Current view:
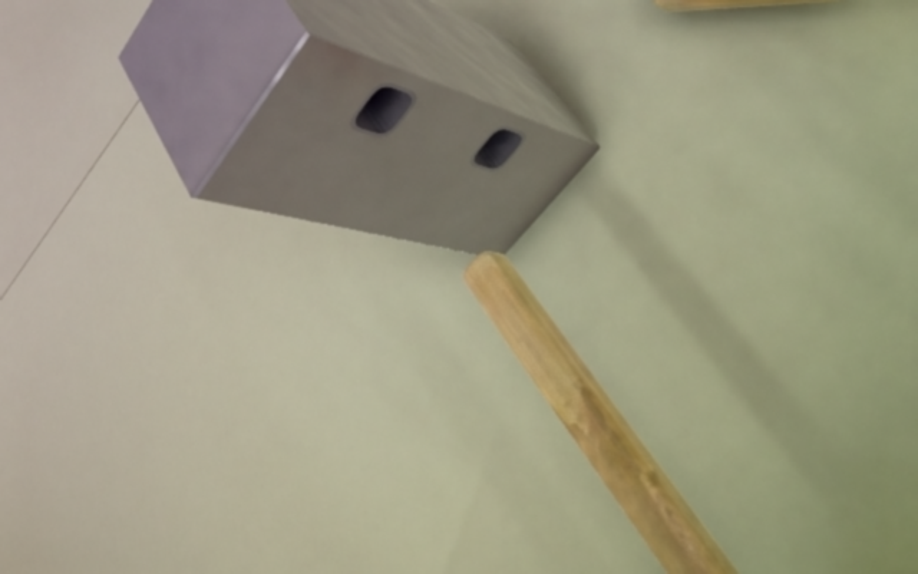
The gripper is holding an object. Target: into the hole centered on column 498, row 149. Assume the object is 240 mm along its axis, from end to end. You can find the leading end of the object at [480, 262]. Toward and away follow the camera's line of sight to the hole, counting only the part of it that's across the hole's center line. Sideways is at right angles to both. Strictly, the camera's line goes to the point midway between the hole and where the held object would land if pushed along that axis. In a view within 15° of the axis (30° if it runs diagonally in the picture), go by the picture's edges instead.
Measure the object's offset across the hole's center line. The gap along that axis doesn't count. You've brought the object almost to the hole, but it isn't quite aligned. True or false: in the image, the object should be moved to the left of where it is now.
False
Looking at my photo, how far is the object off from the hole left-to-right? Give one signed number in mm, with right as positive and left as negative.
-14.9 mm
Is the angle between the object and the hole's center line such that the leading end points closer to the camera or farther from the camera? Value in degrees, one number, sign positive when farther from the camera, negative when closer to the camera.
-2
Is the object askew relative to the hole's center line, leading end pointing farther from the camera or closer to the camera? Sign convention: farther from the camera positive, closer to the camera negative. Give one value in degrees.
-2
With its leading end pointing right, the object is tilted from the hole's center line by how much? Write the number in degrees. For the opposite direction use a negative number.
-1
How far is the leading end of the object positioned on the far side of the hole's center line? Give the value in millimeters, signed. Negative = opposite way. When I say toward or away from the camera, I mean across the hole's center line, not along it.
-15.8
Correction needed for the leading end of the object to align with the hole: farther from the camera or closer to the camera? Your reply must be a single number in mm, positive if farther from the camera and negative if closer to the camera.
15.8
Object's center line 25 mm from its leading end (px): [561, 375]
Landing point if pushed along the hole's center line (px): [407, 156]
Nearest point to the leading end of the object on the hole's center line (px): [573, 247]
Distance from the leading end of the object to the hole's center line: 21.7 mm
